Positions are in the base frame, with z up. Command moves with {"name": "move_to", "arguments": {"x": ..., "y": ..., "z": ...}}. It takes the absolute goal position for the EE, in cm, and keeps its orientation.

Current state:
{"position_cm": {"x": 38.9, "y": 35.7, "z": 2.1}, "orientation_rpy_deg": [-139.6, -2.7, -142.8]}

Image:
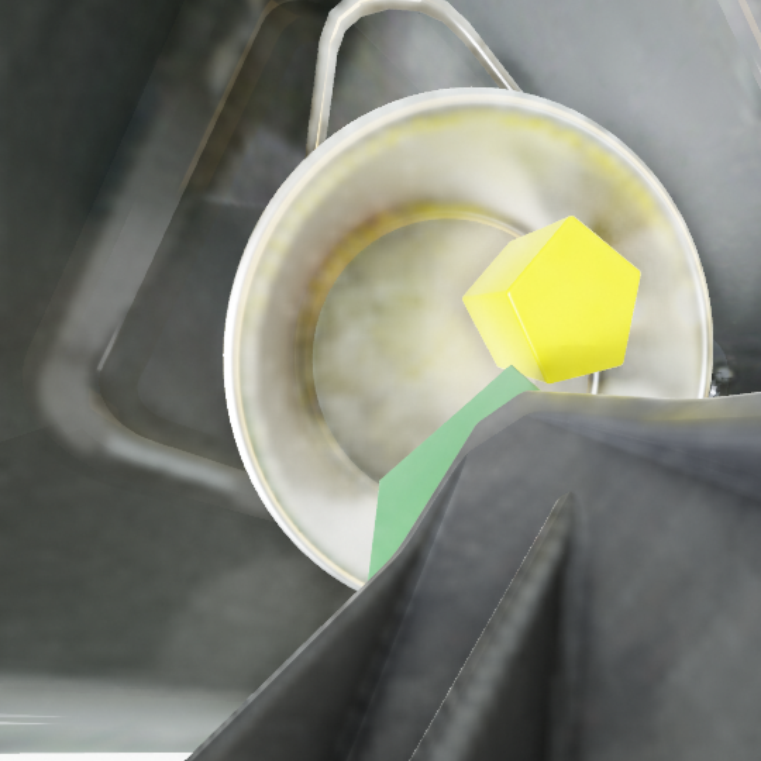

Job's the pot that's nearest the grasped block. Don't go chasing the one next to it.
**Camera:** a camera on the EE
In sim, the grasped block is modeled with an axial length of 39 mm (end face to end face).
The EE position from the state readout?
{"x": 38.9, "y": 35.7, "z": 2.1}
